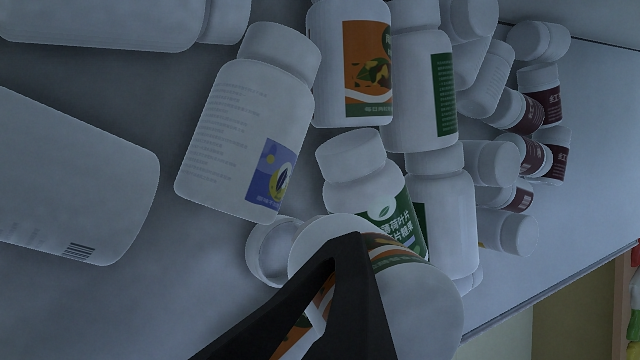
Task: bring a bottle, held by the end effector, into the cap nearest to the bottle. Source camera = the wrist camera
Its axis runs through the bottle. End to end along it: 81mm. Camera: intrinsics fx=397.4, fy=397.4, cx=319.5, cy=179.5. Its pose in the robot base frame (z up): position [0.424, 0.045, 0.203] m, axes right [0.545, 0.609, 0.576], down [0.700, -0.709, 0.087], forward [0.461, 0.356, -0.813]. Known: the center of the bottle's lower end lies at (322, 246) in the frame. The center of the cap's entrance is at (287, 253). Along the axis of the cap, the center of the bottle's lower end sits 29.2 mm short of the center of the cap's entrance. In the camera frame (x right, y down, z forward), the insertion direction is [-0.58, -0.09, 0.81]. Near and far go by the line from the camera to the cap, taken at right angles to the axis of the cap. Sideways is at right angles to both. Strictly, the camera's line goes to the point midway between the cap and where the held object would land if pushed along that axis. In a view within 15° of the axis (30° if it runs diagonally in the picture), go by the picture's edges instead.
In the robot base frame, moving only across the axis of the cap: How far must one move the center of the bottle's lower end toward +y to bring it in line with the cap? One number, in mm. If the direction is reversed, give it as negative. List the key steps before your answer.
Move toward the bottom of the picture ≈ 10.2 mm, along [0.34, -0.94, 0.00]
Move further from the camera ≈ 2.1 mm, along [0.94, 0.34, 0.00]
y: 10.2 × -0.94 + 2.1 × 0.34 = -8.9 mm
So: -8.9
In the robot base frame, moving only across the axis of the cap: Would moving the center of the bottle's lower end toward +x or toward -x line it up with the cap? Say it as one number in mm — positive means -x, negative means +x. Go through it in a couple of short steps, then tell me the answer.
Move toward the bottom of the picture ≈ 10.2 mm, along [0.34, -0.94, 0.00]
Move further from the camera ≈ 2.1 mm, along [0.94, 0.34, 0.00]
x: 10.2 × 0.34 + 2.1 × 0.94 = 5.4 mm
So: -5.4
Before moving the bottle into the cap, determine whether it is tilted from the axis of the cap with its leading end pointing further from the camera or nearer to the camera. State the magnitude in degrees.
further, 11°
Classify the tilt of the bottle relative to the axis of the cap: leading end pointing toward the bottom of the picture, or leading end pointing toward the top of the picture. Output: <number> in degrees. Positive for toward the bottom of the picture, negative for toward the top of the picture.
-13
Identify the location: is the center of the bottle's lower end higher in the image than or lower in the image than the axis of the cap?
higher
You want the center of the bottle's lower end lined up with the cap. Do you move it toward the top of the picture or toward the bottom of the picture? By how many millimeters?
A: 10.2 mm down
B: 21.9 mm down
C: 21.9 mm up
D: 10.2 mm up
A
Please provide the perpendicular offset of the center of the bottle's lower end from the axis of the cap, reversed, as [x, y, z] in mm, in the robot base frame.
[5.5, -8.9, 0.0]
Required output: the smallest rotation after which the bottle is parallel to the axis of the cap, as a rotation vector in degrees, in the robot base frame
[-16, 6, 0]
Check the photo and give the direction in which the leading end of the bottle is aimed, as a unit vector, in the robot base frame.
[0.10, 0.27, -0.96]
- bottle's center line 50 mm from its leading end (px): (366, 293)
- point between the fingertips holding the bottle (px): (378, 282)
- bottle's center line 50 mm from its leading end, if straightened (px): (395, 274)
